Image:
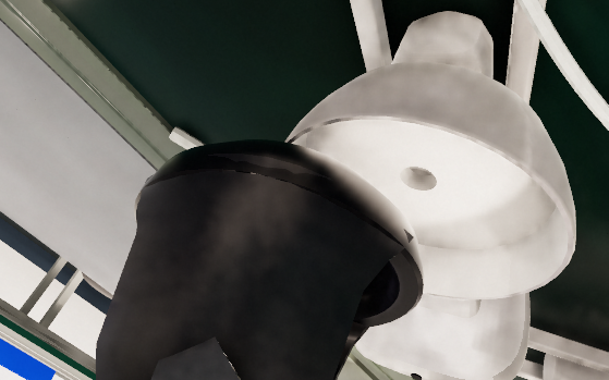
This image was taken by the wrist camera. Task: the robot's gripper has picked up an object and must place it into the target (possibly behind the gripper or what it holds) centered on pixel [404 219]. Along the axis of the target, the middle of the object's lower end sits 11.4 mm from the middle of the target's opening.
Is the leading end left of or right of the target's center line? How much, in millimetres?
Left, 35.0 mm

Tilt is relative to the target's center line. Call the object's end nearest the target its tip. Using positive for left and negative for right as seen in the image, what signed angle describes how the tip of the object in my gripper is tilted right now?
7°

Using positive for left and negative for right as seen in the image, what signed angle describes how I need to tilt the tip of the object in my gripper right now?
-7°

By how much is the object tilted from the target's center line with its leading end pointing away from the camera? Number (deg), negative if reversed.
1

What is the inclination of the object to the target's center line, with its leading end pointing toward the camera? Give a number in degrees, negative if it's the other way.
-1
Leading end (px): [287, 208]
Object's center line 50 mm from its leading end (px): [237, 365]
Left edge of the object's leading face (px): [189, 179]
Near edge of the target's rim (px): [457, 131]
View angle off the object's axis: 58°
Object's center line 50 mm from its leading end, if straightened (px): [215, 357]
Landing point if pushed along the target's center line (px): [300, 181]
